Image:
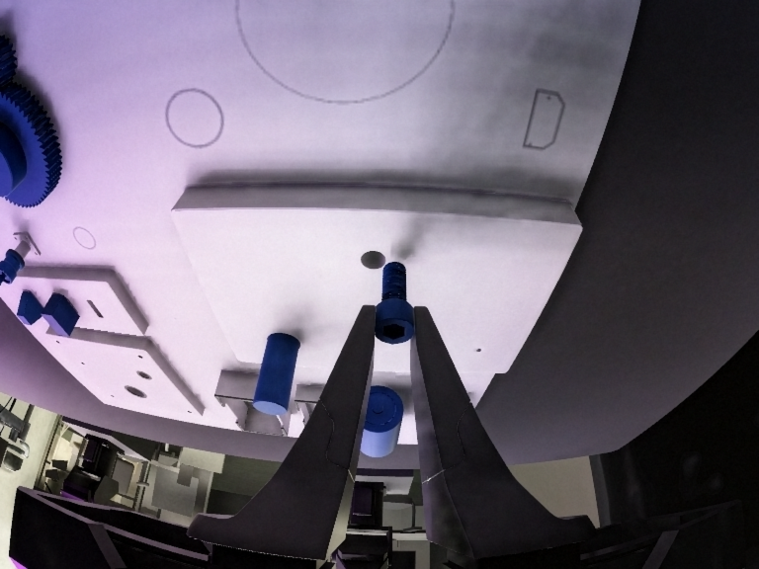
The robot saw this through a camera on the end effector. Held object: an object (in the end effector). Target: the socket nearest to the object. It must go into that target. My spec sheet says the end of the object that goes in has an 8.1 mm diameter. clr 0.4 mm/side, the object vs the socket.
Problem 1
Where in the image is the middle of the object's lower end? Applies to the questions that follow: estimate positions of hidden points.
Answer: [394, 269]

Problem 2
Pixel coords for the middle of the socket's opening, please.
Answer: [373, 260]

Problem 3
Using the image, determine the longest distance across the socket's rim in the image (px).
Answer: 25

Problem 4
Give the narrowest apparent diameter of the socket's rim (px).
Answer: 17

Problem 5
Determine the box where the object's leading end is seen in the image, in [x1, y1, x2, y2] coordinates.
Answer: [382, 260, 406, 278]

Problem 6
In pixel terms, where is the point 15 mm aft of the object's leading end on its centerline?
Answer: [394, 299]

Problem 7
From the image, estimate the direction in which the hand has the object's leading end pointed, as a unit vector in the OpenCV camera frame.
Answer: [0.03, -0.69, 0.73]

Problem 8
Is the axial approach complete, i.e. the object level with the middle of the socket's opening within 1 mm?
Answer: no

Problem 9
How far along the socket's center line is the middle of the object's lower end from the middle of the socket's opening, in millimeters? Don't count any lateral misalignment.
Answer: 4.9 mm

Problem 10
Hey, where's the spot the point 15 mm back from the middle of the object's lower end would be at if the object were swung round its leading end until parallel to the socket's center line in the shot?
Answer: [394, 302]

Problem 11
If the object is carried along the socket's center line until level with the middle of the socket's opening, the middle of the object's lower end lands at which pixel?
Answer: [394, 259]

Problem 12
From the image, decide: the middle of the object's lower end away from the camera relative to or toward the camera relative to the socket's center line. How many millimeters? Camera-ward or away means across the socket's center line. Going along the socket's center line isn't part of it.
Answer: 0.7 mm toward

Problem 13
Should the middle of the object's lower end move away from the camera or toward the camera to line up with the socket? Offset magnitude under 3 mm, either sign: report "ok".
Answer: ok

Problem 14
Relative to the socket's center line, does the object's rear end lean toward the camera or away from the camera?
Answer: toward

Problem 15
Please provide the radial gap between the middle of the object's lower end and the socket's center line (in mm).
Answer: 7.6
